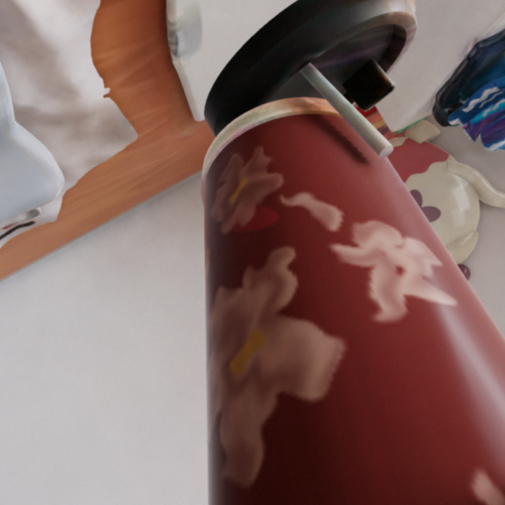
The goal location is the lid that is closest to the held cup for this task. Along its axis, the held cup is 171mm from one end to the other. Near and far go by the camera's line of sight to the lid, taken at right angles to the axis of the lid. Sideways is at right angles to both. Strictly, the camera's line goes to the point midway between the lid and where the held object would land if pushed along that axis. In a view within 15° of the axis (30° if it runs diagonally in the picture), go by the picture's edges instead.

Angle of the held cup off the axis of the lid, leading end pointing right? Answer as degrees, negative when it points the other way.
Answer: 10

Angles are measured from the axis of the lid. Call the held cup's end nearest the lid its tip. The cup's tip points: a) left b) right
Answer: b

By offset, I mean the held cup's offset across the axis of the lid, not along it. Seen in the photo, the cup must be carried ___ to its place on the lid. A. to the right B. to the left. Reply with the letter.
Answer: A

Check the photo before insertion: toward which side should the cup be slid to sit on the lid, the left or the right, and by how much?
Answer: The right, 28 mm

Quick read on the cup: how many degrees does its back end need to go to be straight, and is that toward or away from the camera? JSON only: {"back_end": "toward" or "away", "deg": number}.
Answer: {"back_end": "away", "deg": 34}
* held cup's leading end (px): (287, 167)
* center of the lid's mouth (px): (325, 93)
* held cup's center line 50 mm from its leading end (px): (320, 278)
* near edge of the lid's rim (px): (311, 61)
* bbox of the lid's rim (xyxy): [247, 24, 406, 147]
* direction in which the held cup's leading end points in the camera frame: [-0.04, -0.66, 0.75]
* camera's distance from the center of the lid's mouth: 20.6 cm
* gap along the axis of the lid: 19 mm
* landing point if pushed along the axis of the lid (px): (261, 128)
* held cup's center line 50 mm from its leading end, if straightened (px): (368, 286)
